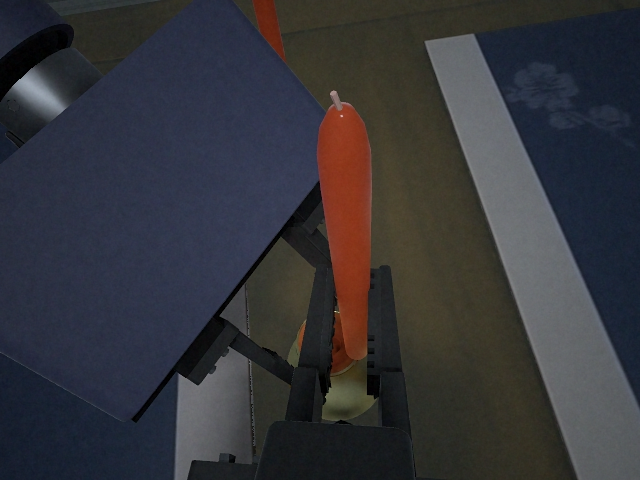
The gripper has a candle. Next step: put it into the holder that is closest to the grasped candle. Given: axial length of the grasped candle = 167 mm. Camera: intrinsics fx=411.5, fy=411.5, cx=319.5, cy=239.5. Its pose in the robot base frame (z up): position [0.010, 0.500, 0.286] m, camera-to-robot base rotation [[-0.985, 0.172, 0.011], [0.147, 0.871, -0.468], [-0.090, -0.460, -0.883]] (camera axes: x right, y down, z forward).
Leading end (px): (356, 348)
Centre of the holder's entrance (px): (328, 341)
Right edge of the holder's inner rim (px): (358, 341)
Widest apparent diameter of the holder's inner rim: 59 px
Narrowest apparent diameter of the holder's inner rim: 58 px
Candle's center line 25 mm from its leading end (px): (356, 335)
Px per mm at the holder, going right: 1.9
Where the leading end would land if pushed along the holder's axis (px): (356, 349)
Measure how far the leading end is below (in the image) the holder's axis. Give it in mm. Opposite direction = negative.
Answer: +4.5
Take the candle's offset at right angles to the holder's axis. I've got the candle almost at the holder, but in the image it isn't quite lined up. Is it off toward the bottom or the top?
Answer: bottom
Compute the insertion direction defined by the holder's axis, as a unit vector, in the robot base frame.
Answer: [0.00, 0.00, -1.00]
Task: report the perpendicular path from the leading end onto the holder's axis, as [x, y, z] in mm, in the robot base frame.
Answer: [13.7, -6.6, 0.0]
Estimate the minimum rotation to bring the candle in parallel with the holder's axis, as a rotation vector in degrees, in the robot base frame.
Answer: [-1, 0, 0]
